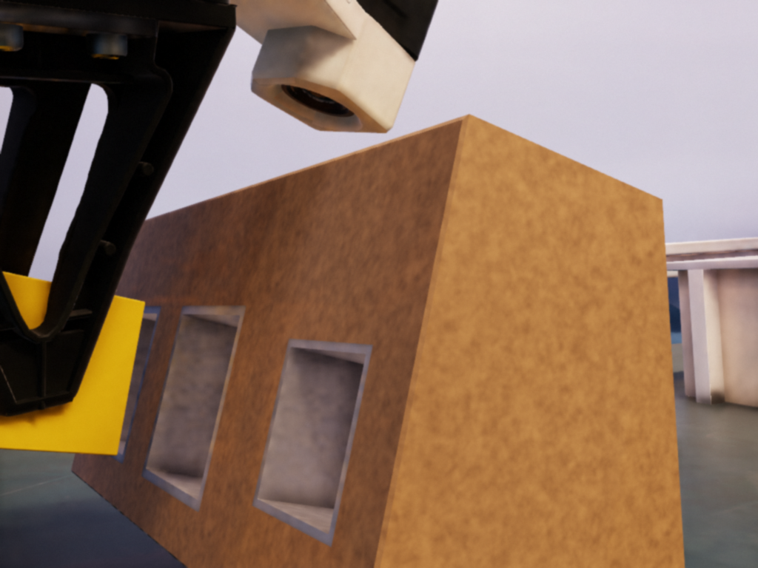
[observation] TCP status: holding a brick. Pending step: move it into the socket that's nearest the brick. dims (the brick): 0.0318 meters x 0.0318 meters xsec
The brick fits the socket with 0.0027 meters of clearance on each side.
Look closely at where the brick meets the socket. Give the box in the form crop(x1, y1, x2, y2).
crop(0, 190, 360, 550)
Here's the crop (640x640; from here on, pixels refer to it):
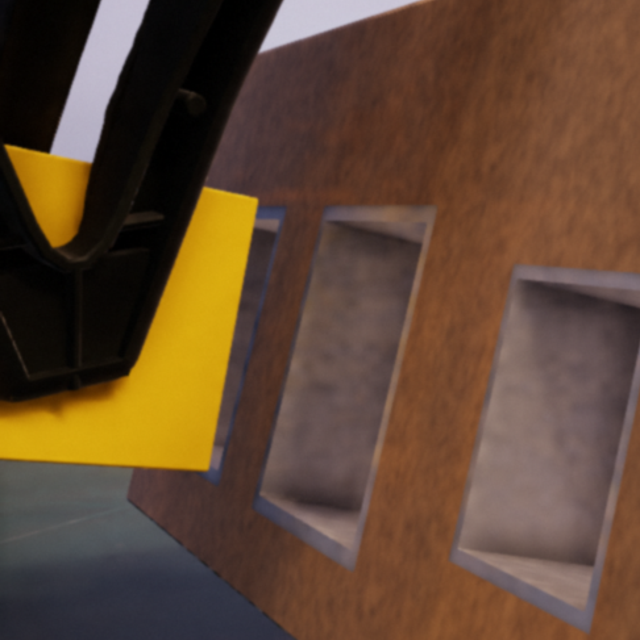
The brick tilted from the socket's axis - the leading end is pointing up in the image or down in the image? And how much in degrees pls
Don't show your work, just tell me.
Up, 3 deg
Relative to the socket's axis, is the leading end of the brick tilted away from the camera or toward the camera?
Away
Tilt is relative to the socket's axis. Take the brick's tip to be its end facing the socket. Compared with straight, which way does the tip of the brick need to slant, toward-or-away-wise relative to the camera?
Toward the camera
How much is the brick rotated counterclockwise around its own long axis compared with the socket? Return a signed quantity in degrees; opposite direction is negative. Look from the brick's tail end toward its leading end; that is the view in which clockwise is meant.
2
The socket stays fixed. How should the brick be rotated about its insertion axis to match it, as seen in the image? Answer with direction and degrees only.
clockwise 2 degrees
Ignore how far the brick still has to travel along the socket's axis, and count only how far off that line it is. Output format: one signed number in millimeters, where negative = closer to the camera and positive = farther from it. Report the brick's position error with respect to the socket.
10.5
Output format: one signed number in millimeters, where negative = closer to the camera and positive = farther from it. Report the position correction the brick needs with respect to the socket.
-10.5
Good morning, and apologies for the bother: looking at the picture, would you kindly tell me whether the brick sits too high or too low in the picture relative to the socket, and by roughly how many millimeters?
Too high, by 1.5 mm
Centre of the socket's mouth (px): (337, 368)
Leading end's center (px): (164, 322)
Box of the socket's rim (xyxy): [259, 220, 427, 550]
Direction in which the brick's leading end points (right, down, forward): [0.66, 0.20, 0.72]
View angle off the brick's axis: 61 deg
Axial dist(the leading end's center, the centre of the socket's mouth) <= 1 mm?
No
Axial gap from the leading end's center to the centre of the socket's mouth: 19.1 mm
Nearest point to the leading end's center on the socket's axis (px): (181, 338)
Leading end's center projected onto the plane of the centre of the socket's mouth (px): (313, 351)
